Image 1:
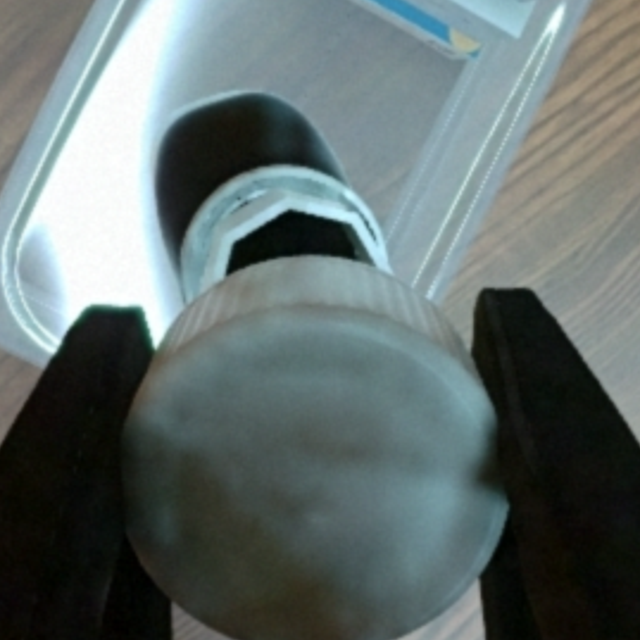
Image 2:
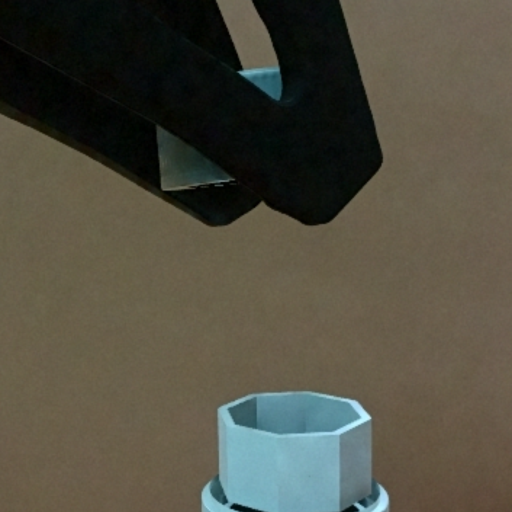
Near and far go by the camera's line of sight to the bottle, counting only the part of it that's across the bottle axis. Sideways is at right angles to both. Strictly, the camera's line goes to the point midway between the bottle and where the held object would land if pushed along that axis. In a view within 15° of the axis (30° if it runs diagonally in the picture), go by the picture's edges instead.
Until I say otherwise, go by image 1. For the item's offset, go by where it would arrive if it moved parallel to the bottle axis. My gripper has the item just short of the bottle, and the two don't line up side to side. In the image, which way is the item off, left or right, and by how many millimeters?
Left, 6.1 mm
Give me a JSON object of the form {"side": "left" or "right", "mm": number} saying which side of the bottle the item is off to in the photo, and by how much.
{"side": "left", "mm": 6.1}
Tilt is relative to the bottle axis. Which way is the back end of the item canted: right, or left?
It's canted left.
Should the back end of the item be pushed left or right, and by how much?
Right, 9°
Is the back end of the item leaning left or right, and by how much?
Left, 9°
